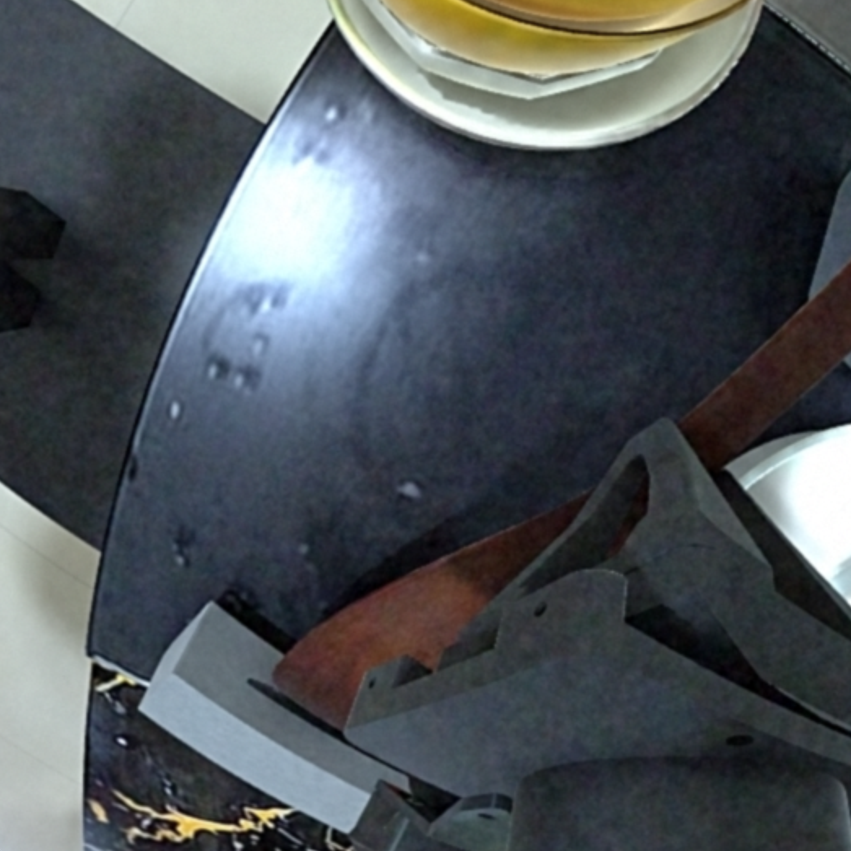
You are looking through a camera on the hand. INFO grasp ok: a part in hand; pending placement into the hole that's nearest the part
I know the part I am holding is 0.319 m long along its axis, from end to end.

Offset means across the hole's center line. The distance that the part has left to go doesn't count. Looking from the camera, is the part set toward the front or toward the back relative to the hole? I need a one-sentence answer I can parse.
It is set toward the front.

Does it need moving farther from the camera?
Yes.

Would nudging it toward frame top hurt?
No

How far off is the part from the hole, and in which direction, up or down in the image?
2 mm down
